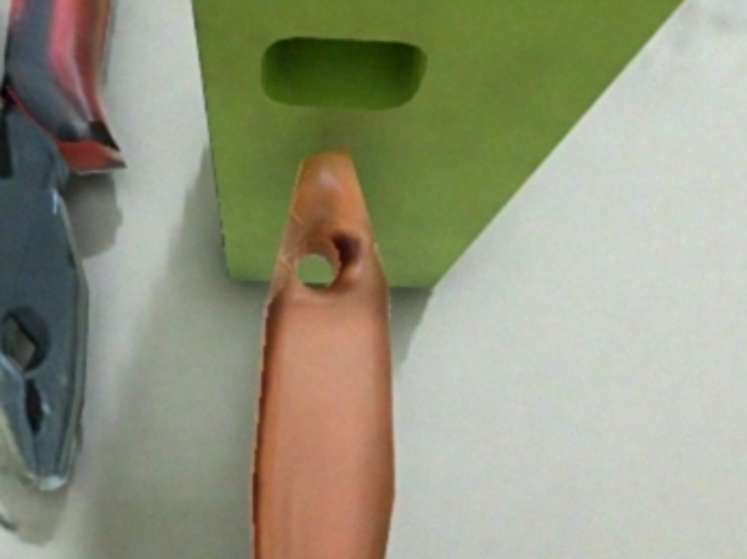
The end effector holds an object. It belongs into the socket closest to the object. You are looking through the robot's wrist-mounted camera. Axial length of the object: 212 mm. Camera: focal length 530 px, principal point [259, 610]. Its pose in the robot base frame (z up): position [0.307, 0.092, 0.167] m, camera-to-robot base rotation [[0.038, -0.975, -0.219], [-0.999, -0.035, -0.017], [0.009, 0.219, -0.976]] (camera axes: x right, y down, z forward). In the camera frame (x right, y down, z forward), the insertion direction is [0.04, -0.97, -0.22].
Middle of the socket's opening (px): [341, 76]
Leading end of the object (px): [334, 153]
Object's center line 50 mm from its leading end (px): [316, 467]
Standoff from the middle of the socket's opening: 3 mm
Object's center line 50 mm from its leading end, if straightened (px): [315, 467]
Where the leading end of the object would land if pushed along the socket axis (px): [335, 129]
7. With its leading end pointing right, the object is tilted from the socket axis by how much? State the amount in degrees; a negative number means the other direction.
0
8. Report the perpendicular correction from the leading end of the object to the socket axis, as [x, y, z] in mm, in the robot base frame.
[0.0, 0.9, 11.2]
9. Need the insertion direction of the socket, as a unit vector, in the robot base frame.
[1.00, 0.00, 0.00]
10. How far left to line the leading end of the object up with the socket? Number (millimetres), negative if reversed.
0
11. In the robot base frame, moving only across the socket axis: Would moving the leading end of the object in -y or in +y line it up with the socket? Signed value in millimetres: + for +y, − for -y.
1
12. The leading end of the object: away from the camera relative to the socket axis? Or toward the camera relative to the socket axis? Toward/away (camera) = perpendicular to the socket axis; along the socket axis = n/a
Away
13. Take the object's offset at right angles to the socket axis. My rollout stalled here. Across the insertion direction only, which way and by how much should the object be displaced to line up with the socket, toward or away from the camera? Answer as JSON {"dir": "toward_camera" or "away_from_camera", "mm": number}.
{"dir": "toward_camera", "mm": 11}
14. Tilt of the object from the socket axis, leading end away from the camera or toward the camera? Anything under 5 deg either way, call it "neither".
neither
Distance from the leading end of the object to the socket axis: 11 mm
